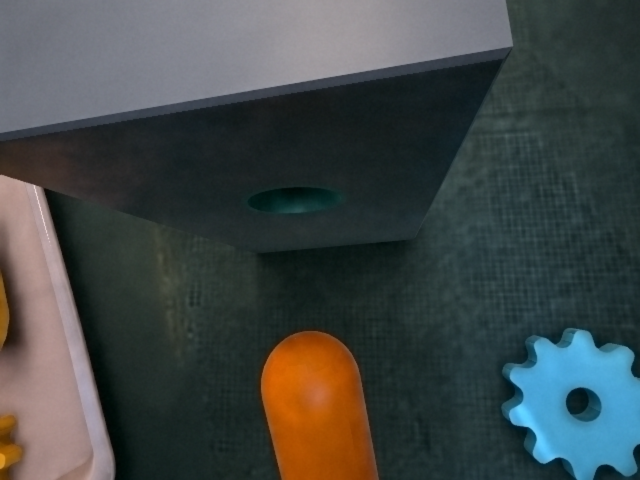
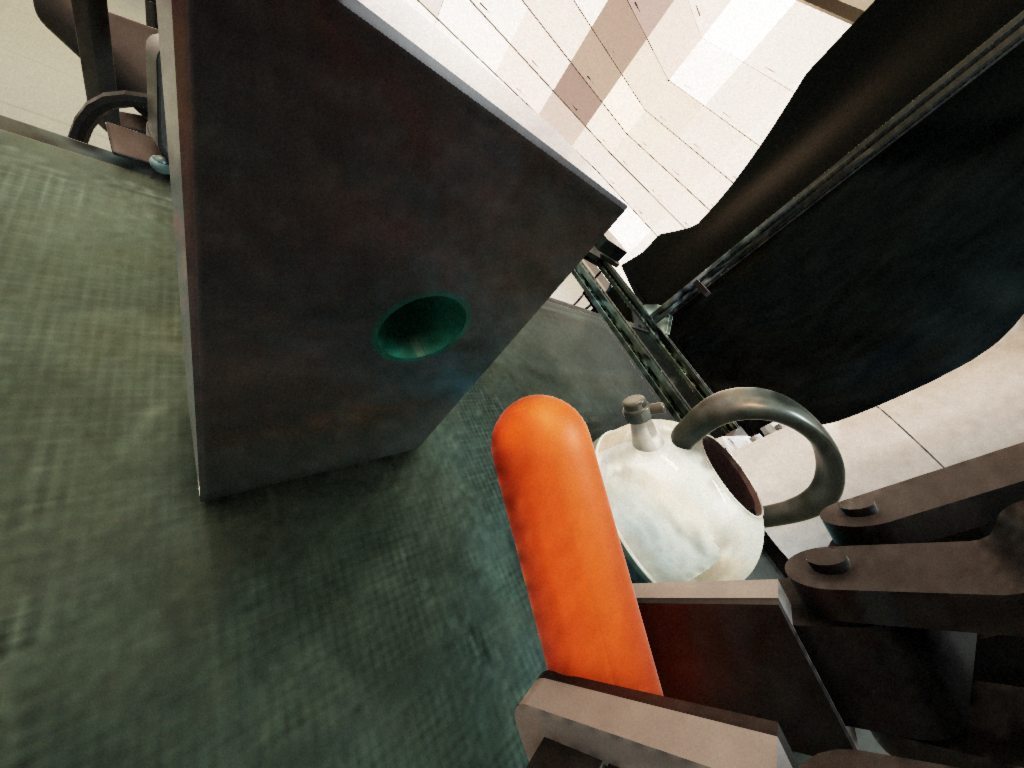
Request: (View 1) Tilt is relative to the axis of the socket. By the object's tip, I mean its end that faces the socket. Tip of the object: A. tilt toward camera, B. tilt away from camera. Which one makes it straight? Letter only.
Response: B

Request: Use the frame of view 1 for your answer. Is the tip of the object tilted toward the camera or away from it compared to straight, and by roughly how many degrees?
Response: Toward the camera, 20°

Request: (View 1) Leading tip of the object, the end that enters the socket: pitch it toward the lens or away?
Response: Away

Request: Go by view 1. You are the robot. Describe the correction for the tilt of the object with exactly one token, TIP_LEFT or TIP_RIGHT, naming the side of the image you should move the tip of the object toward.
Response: TIP_RIGHT

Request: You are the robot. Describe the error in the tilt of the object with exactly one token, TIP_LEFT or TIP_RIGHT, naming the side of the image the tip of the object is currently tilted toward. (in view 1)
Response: TIP_LEFT

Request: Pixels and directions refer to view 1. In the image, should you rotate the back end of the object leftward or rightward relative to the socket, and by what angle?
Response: Leftward, 8°

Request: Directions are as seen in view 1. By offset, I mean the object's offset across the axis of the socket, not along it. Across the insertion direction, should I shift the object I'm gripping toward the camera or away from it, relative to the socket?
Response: I should shift it away from the camera.

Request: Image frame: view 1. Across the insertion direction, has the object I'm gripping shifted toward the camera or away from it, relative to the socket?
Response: It has shifted toward the camera.

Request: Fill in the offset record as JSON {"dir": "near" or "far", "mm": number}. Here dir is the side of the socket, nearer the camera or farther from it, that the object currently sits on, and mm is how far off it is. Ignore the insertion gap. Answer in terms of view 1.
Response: {"dir": "near", "mm": 15.5}
